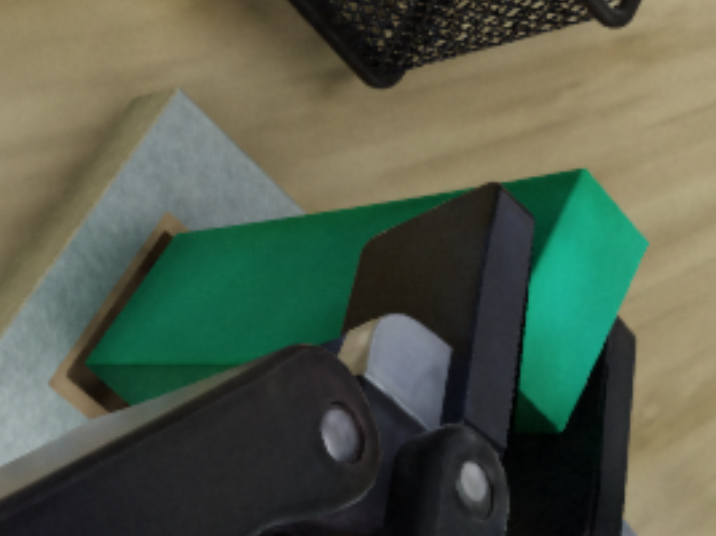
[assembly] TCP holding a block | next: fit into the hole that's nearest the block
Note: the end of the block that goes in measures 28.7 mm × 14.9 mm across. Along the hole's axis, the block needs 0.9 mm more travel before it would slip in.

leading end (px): x=160, y=324
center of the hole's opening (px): x=151, y=332
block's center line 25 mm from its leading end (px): x=250, y=320
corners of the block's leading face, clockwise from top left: x=176, y=231, x=233, y=288, x=144, y=420, x=82, y=363
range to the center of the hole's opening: 23.4 cm
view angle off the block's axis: 32°
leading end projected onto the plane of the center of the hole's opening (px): x=157, y=324
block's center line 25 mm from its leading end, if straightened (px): x=248, y=324
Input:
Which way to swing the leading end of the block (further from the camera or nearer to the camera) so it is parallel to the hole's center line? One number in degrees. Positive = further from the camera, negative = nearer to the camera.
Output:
1
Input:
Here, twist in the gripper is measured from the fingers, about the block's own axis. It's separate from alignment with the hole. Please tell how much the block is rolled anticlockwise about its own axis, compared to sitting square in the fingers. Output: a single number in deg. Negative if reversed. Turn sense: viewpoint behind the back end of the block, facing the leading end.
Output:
-1
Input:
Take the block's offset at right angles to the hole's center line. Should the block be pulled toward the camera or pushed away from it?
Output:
pulled
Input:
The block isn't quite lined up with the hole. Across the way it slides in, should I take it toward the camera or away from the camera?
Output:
toward
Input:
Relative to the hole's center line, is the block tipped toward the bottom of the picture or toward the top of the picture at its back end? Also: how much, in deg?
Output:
1° up
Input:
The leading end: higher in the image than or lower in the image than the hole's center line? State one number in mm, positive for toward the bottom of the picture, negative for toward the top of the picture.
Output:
-1
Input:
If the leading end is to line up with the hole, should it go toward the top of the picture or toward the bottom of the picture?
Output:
down
